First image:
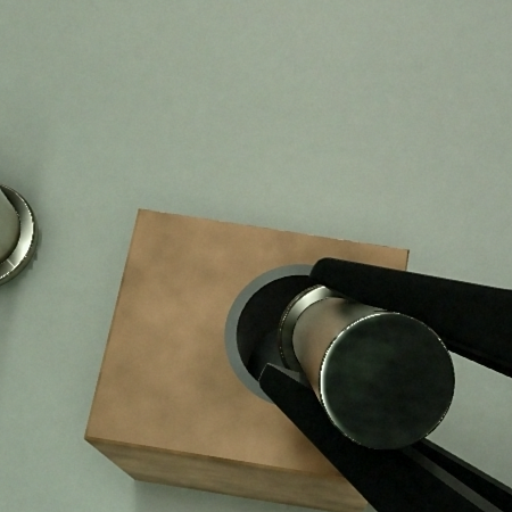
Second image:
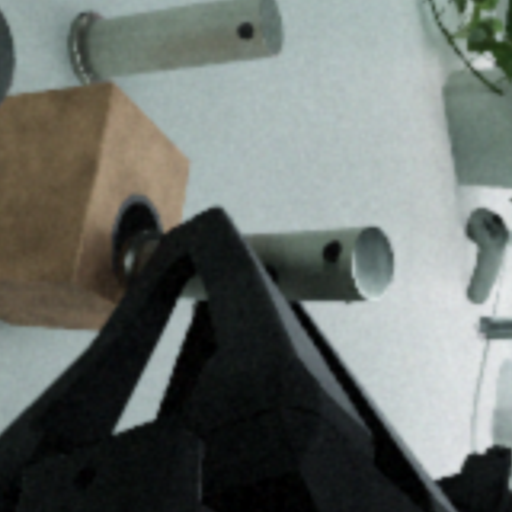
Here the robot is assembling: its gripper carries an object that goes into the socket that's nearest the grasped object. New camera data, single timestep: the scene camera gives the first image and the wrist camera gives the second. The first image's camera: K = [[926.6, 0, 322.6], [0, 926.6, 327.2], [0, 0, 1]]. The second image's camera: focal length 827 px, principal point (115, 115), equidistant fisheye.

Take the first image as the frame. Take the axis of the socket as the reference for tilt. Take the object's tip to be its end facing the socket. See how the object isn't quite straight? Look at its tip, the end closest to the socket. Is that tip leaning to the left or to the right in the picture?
Left
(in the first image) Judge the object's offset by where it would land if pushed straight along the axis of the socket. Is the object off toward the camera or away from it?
toward
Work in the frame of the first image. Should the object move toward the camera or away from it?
away
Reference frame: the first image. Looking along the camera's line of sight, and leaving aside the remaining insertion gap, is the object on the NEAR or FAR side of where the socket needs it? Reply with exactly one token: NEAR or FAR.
NEAR
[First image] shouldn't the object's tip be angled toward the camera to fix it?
yes
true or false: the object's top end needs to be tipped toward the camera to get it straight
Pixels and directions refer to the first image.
false
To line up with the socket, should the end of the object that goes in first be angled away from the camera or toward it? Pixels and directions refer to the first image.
toward
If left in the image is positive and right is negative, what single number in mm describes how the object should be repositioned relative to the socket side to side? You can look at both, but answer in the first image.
+5.5 mm
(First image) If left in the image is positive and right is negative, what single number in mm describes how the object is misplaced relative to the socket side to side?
-5.5 mm
